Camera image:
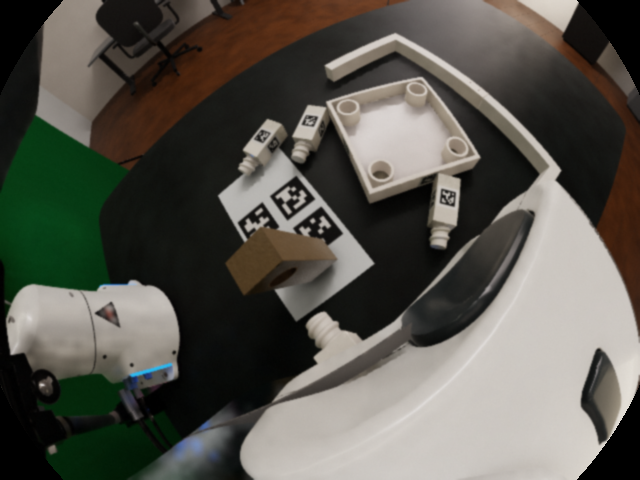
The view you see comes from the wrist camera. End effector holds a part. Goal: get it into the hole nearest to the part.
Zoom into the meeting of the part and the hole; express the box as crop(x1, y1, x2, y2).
crop(230, 230, 350, 350)
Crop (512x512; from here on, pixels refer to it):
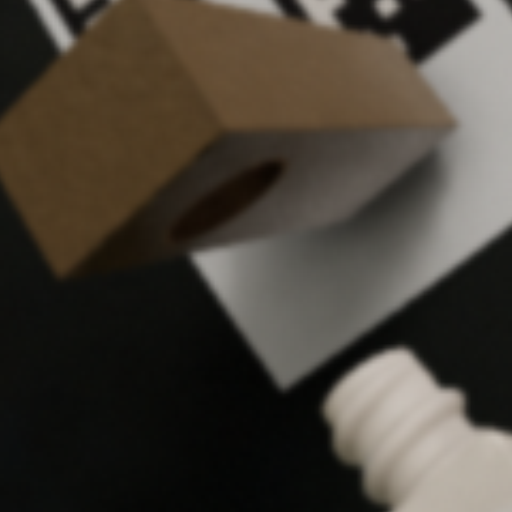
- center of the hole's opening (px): (226, 202)
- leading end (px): (367, 384)
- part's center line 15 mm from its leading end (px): (415, 445)
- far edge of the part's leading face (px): (378, 399)
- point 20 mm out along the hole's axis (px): (284, 286)
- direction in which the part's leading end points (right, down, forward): [-0.57, -0.58, 0.58]
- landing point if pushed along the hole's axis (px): (232, 191)
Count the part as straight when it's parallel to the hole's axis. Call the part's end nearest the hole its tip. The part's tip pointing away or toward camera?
away
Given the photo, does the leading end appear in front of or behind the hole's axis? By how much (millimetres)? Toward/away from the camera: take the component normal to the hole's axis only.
Can't tell exactly from this view: probably between 9 mm in front and 6 mm behind. A closer look or another angle would help.
